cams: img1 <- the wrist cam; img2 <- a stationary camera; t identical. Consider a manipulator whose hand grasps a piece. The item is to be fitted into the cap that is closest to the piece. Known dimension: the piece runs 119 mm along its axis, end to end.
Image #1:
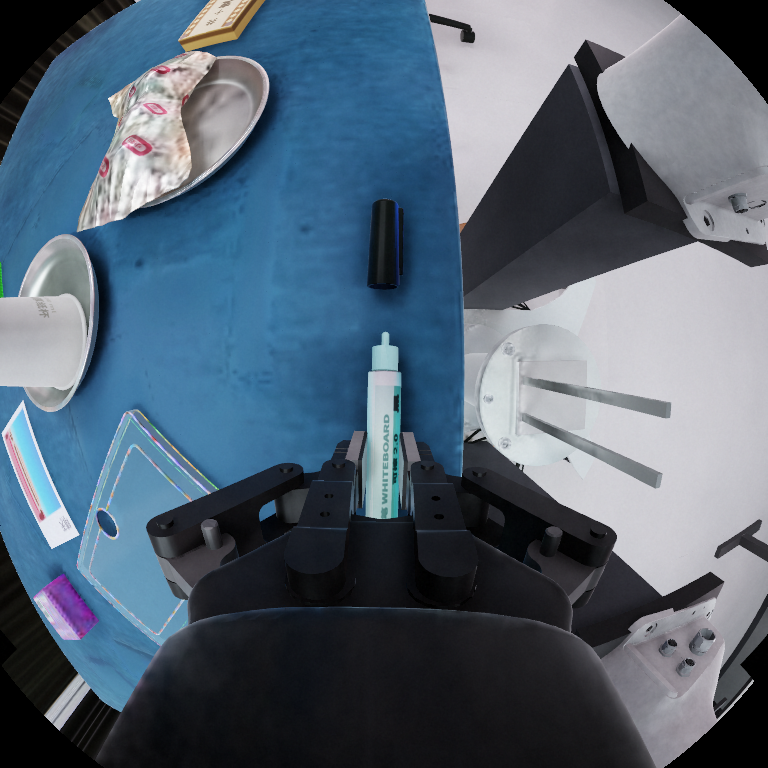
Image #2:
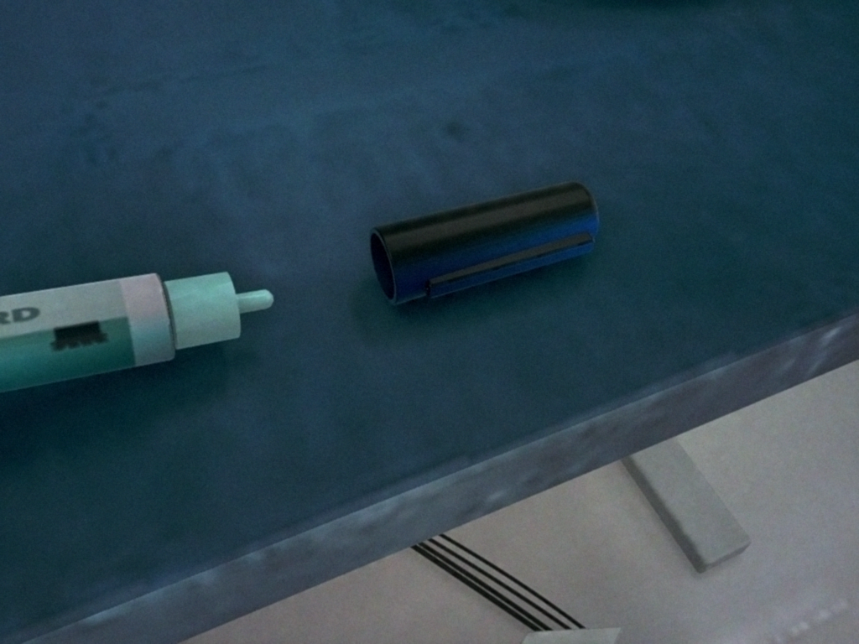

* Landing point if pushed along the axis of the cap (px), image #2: (385, 266)
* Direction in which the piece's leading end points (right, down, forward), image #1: [0.02, -1.00, 0.06]

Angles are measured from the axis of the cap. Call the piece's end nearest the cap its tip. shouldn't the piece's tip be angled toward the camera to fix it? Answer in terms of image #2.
yes

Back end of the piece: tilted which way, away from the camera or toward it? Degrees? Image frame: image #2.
Toward the camera, 6.8°
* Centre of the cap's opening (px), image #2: (382, 266)
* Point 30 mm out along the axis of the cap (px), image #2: (235, 307)
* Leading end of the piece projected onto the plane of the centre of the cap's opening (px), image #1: (386, 286)
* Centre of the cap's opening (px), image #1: (383, 286)
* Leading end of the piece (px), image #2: (273, 297)
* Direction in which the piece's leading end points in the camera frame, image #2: [0.91, -0.18, 0.38]
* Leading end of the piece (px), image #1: (385, 331)

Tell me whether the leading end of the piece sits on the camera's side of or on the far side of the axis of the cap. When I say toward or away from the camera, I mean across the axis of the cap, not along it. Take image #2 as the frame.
Camera's side

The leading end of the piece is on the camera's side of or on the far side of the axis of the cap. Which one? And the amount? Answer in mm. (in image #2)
2.4 mm to the camera's side
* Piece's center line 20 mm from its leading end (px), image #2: (165, 316)
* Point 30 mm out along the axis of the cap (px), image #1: (381, 346)

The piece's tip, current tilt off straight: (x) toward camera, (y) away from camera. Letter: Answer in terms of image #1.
y

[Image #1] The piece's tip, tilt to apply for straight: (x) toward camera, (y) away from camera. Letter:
x
